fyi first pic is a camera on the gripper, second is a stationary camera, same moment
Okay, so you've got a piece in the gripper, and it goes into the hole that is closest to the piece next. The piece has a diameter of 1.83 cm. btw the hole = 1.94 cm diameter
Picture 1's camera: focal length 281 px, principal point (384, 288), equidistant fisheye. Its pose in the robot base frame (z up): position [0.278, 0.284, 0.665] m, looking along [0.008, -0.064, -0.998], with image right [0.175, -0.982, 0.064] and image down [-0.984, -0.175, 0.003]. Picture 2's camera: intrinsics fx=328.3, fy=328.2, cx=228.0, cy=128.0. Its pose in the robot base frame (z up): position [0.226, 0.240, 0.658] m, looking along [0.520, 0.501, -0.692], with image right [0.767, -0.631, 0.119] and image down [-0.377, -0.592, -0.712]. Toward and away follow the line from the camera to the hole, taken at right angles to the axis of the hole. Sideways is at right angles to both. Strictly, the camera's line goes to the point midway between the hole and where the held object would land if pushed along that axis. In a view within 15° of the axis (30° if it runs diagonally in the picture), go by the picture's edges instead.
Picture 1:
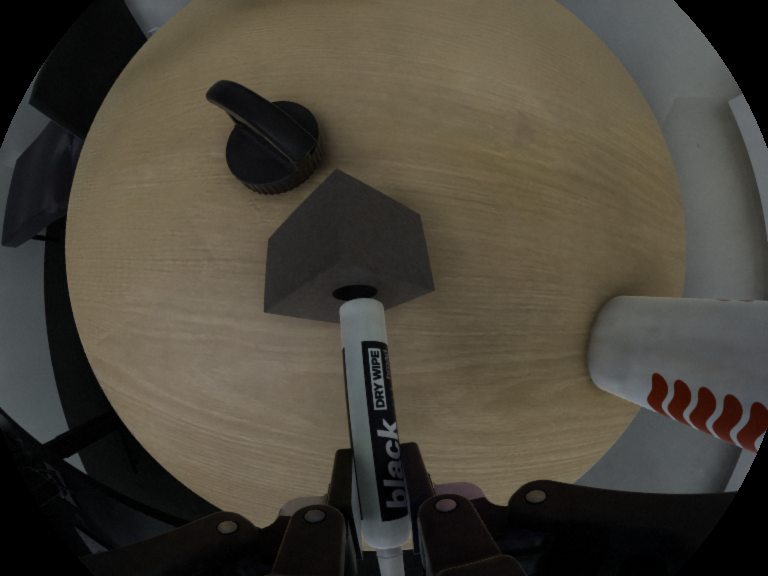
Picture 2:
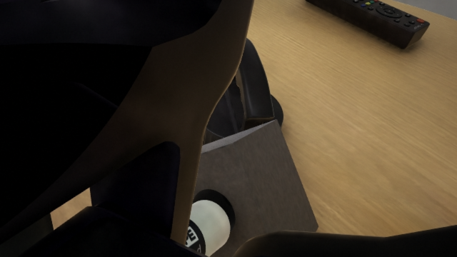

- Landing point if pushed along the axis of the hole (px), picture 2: (217, 215)
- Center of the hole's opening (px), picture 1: (355, 293)
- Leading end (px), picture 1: (361, 308)
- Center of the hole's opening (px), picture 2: (213, 212)

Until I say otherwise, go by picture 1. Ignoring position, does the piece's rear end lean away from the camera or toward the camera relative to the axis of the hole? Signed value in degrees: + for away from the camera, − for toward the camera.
-10.2

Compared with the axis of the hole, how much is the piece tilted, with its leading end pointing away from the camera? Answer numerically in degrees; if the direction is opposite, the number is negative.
10.2
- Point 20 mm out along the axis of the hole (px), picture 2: (181, 239)
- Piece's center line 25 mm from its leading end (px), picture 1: (366, 366)
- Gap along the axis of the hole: 6.9 mm
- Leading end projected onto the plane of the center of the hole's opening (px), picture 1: (360, 292)

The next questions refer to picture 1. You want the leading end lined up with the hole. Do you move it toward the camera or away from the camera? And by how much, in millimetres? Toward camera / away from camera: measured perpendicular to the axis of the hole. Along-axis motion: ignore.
0.2 mm away
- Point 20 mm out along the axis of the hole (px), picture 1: (358, 340)
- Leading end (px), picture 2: (208, 224)
